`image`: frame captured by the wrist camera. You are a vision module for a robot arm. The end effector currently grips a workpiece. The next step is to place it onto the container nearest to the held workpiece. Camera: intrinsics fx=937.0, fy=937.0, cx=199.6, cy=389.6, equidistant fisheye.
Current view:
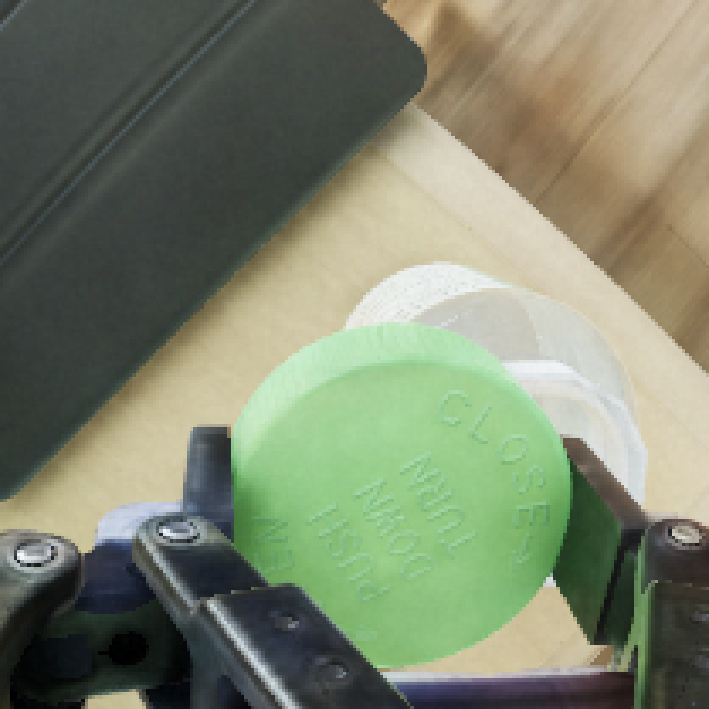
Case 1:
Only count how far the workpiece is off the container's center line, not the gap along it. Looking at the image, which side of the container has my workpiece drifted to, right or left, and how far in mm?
Left, 41.0 mm
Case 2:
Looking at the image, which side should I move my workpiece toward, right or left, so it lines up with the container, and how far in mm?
Right, 41.0 mm
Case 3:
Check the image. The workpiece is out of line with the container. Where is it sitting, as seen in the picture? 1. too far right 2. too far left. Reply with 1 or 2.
2
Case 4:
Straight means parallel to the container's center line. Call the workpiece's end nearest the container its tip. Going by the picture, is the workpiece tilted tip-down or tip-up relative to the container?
tip-up
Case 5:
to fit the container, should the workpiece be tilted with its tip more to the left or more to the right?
right
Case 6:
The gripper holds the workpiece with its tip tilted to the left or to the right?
The tip is tilted to the left.
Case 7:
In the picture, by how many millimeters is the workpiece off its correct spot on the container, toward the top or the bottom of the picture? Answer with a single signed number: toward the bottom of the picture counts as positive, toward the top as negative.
-12.7 mm
